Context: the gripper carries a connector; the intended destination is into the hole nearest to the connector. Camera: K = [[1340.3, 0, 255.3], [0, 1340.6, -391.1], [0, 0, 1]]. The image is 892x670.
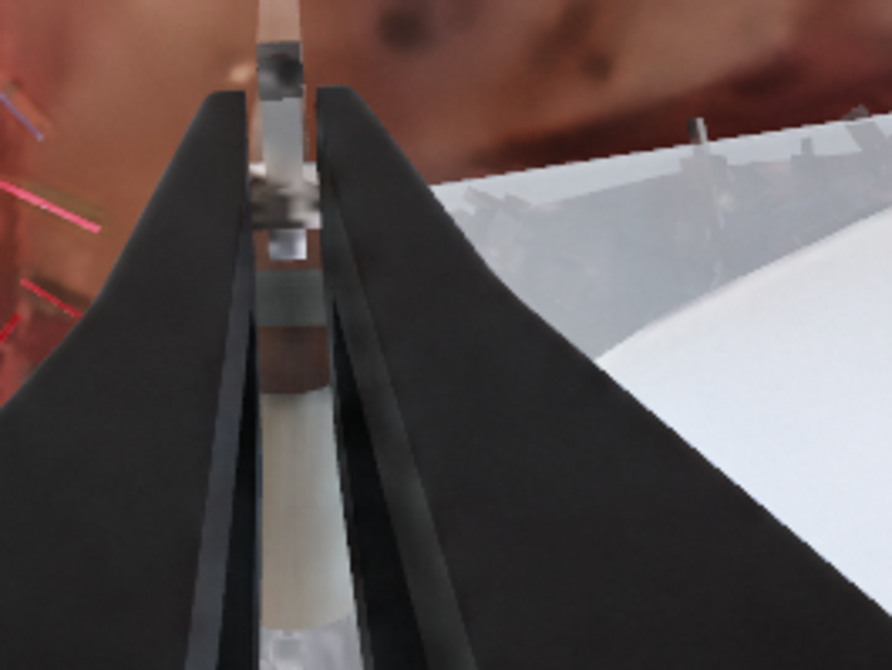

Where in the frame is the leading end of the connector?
(287, 253)
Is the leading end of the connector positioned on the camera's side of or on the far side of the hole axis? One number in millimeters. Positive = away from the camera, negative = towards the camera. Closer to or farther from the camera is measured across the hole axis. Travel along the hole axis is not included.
2
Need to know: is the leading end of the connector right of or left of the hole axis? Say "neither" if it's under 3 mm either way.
neither
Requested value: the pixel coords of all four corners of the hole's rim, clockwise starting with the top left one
(229, 271), (335, 269), (338, 324), (228, 326)
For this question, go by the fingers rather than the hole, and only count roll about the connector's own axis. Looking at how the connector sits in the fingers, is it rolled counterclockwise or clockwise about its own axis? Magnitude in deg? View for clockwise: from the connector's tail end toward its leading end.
Clockwise, 1°
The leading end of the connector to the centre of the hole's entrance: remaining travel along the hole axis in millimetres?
2 mm
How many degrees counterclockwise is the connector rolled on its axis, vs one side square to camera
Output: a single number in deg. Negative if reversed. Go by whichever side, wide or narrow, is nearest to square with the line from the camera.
0
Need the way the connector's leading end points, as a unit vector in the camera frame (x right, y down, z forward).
[0.04, 0.94, 0.34]
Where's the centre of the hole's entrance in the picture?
(283, 297)
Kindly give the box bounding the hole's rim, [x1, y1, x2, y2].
[228, 269, 338, 326]
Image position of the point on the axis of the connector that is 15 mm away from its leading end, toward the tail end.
(281, 103)
